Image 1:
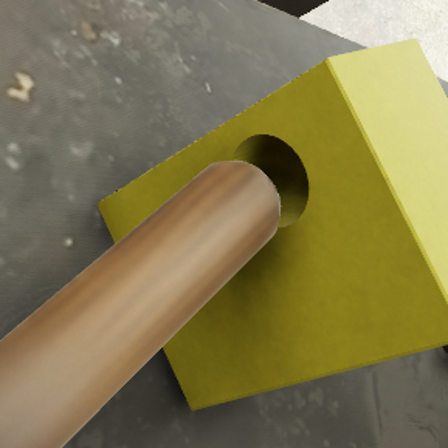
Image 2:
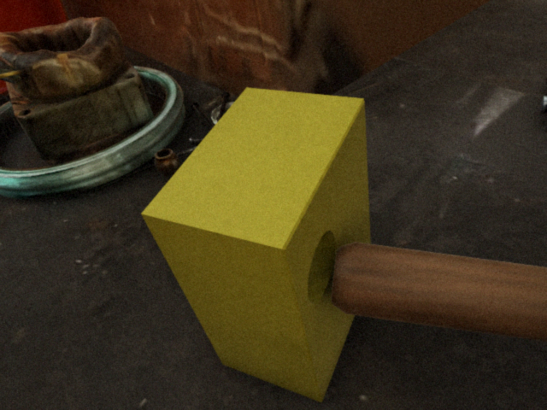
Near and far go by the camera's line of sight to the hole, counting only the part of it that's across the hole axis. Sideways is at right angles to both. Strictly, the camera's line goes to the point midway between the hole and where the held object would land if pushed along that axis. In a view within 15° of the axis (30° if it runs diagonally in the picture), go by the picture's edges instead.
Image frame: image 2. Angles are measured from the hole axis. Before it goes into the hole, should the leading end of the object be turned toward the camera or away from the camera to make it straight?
away
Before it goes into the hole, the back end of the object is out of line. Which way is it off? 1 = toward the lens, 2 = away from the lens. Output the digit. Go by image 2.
2
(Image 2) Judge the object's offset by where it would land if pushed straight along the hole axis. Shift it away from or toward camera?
Toward
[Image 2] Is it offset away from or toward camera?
Away
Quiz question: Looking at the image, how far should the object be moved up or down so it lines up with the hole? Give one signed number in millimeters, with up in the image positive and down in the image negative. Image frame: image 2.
+2 mm
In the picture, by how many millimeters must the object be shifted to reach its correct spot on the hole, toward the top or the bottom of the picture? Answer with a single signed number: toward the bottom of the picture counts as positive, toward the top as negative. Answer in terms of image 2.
-2 mm
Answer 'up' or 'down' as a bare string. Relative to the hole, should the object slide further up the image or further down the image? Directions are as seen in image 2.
up
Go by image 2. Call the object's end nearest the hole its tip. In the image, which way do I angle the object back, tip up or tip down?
Tip up
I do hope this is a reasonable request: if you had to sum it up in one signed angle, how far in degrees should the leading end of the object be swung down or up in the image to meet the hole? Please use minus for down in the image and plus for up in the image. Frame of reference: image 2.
+7°
